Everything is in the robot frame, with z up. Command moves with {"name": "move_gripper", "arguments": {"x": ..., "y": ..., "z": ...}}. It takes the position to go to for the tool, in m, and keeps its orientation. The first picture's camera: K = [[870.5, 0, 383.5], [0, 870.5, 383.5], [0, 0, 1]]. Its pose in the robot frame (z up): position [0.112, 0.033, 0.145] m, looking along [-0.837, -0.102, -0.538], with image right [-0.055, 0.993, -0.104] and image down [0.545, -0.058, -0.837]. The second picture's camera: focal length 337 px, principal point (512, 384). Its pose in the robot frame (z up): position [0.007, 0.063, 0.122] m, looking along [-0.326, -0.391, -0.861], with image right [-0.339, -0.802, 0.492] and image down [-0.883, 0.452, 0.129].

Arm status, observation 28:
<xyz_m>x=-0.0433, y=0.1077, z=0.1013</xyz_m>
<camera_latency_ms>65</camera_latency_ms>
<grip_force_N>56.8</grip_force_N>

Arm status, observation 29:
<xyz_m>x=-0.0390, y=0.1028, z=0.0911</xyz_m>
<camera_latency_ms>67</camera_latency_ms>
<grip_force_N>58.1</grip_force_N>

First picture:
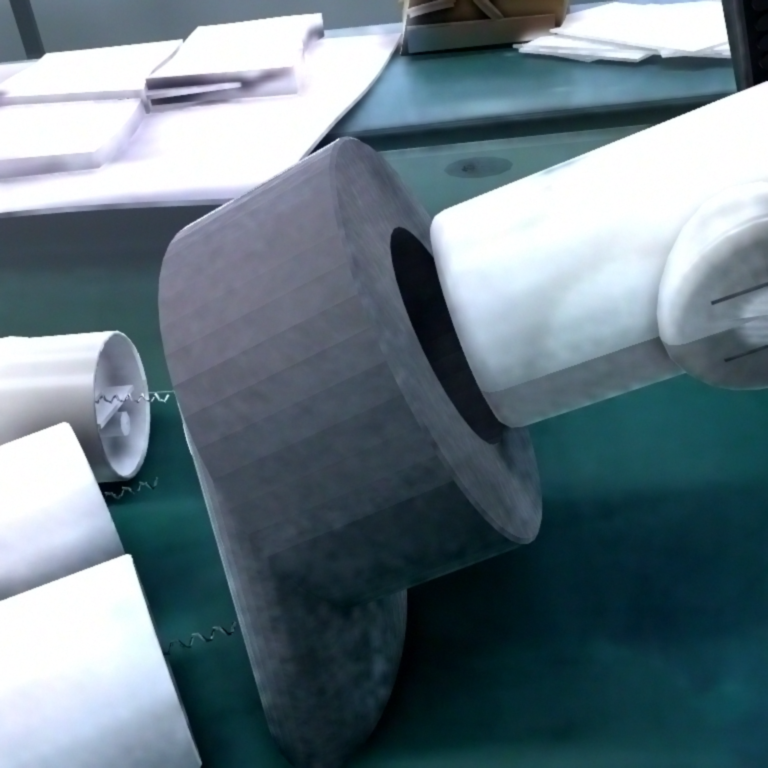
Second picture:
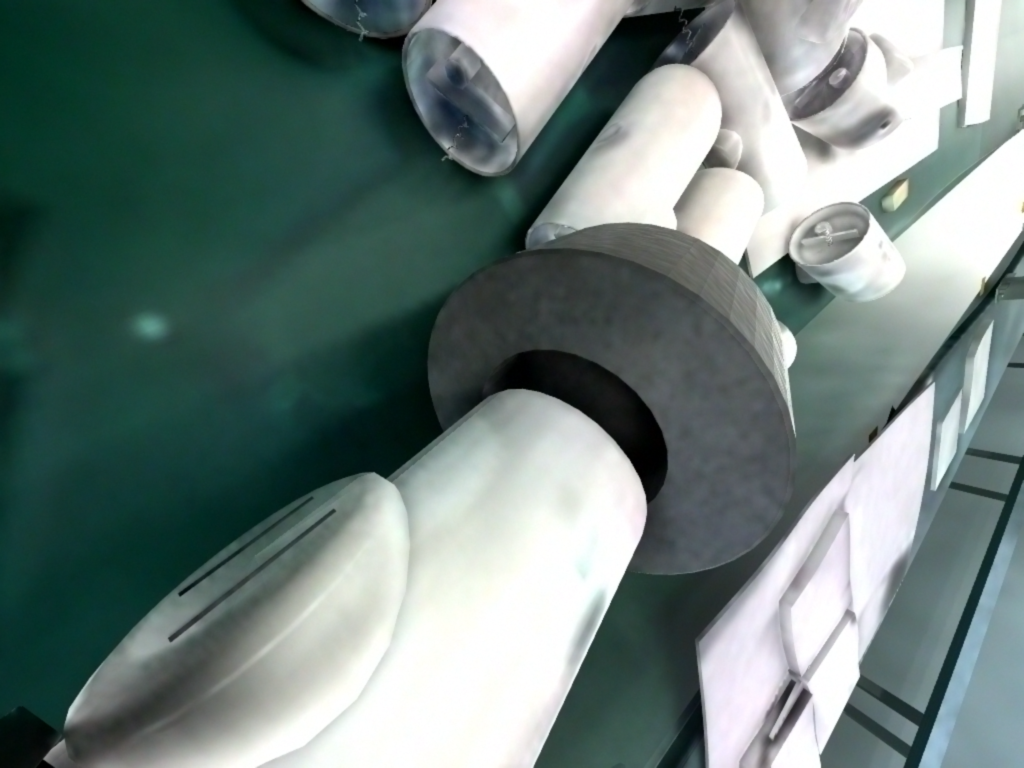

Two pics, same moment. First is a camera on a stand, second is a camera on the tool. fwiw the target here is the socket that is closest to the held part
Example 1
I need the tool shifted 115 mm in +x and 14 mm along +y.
{"name": "move_gripper", "arguments": {"x": 0.0760, "y": 0.1168, "z": 0.0911}}
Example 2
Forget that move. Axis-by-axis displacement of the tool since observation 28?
x=0.0043, y=-0.0049, z=-0.0102
